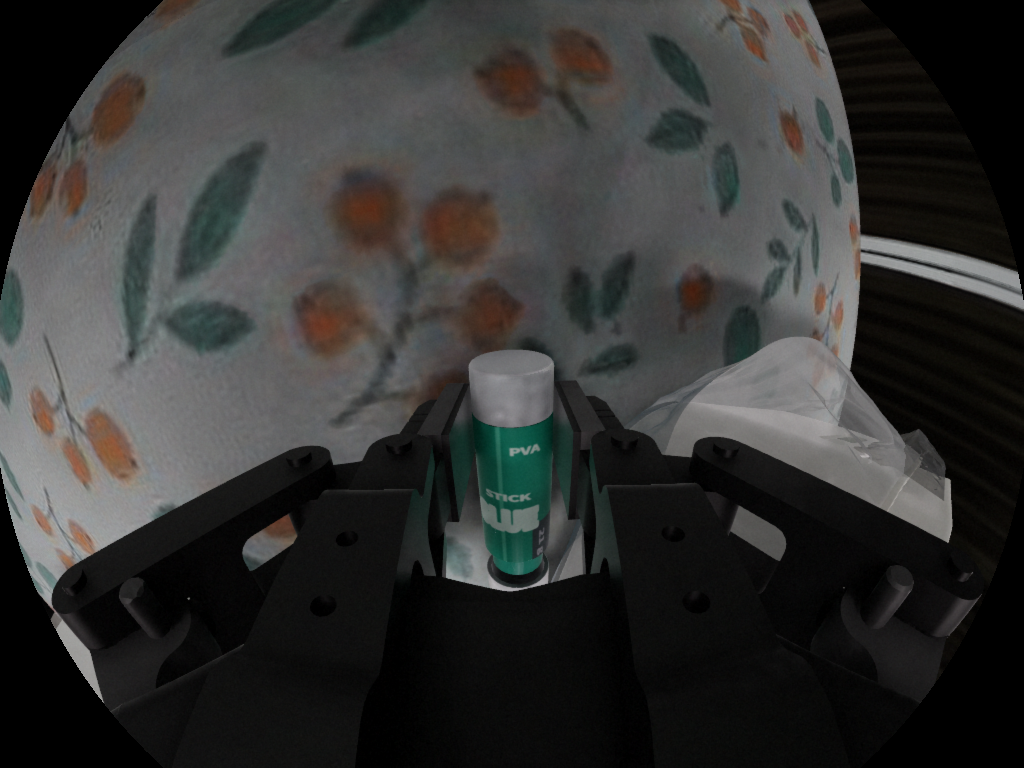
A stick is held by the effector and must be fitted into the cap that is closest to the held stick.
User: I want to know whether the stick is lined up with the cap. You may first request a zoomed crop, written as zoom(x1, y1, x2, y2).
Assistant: zoom(360, 350, 620, 610)
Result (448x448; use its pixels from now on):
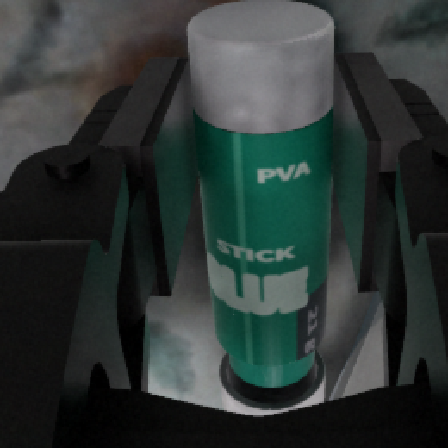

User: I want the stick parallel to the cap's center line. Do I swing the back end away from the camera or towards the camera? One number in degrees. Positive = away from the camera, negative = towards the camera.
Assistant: 0.8

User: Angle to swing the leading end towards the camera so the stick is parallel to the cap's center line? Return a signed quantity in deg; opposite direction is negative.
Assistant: 0.8

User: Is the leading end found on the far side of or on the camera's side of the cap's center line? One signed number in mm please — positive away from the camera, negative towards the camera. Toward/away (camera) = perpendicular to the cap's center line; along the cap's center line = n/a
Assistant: 1.9

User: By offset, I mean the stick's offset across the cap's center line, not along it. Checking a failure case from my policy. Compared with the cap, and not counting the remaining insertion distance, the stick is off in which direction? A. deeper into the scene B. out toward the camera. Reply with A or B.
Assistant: A

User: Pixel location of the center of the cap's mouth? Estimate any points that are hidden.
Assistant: (271, 368)

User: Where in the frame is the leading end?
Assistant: (271, 355)

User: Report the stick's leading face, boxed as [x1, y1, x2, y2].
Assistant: [229, 325, 314, 388]

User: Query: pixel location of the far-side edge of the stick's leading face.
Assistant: (270, 325)

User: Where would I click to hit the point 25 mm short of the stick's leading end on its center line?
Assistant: (269, 276)

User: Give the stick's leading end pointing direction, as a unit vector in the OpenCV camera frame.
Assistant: [0.03, 0.93, 0.37]

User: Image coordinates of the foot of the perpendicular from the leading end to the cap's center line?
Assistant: (271, 361)

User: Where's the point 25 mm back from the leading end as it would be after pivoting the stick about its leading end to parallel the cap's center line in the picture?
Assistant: (268, 275)
